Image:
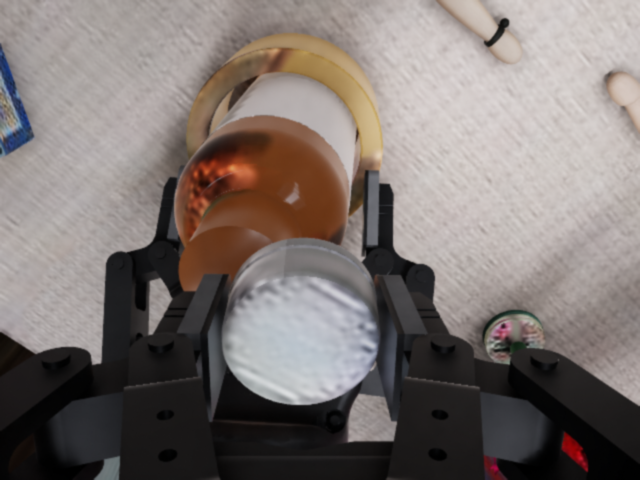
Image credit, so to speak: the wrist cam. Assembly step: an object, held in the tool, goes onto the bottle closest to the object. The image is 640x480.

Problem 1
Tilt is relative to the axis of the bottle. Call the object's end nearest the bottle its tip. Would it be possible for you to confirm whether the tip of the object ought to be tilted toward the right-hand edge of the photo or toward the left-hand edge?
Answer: It ought to be tilted toward the right-hand edge.
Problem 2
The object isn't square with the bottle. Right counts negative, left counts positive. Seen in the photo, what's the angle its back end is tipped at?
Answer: -4°
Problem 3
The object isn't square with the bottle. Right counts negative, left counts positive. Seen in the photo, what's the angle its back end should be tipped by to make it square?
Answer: 4°
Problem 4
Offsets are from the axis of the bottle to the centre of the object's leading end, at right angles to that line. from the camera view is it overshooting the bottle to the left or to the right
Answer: to the right
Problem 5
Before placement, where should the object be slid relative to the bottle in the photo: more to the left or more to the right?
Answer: It should be slid more to the left.
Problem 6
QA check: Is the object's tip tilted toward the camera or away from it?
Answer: The tip is tilted 3° away from the camera.
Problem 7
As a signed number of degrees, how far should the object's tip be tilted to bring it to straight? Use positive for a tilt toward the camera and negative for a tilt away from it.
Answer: +3°
